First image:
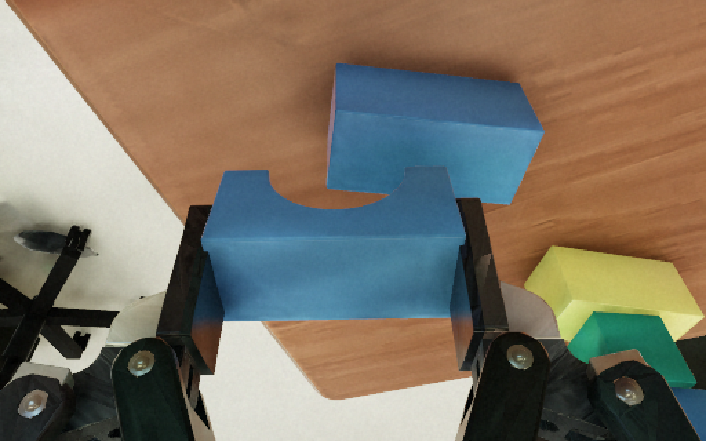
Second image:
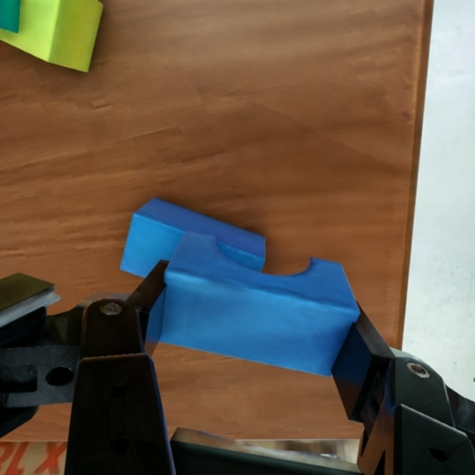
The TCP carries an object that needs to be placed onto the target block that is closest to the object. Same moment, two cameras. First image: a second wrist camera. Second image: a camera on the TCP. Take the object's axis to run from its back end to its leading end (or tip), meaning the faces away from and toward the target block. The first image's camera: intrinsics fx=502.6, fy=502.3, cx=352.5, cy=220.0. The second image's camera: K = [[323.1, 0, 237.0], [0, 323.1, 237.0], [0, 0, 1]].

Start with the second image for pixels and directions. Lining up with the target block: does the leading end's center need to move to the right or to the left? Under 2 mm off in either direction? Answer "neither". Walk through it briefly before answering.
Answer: Leading end at (255, 277), target block at (190, 265)
Gap along the axis ≈ 11.9 mm
Pushed straight on, it lands at (256, 264)
Its miss has a component of 63.3 px to the right
Scale that way ≈ 2.29 px/mm
Offset = 63.3 / 2.29 = 27.6 mm
Final answer: left
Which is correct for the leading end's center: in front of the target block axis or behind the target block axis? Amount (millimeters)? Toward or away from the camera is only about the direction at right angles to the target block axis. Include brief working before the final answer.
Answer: The second image: leading end at (255, 277), target block at (190, 265)
The first image: leading end at (337, 209), target block at (430, 162)
Let g be the gap along the axis, d the offset away from the second image's camera, and s the offset to the right in the second image
s ≈ 27.6 mm
In the second image it looks -6.3 mm out along the axis: 0.49 g + 0.86 d - 0.17 s = -6.3
In the first image it looks 7.1 mm out along the axis: 0.62 g - 0.74 d - 0.24 s = 7.1
Solving: g = 11.8 mm, d = -8.6 mm
Final answer: 8.6 mm in front
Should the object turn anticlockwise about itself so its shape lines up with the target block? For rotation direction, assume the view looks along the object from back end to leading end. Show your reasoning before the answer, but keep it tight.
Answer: Across its leading end, its midline runs from (181, 261) to (329, 292)
Matched to the target block, that would run from (183, 252) to (325, 301)
So it's rolled about 8° anticlockwise
Final answer: no
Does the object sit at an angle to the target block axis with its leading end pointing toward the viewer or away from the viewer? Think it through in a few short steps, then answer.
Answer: If it were straight, the object would be seen about 28° from end-on
It's seen about 33° from end-on
Its back end leans 33 - 28 = 5° away from the viewer, so its leading end points toward the viewer
Final answer: toward
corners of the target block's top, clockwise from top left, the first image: (334, 109), (547, 130), (511, 206), (324, 190)
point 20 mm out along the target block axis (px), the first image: (440, 207)
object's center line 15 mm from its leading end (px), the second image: (254, 300)
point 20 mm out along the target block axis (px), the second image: (179, 288)
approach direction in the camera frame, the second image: [0.08, -0.36, 0.93]
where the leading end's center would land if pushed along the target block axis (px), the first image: (337, 182)
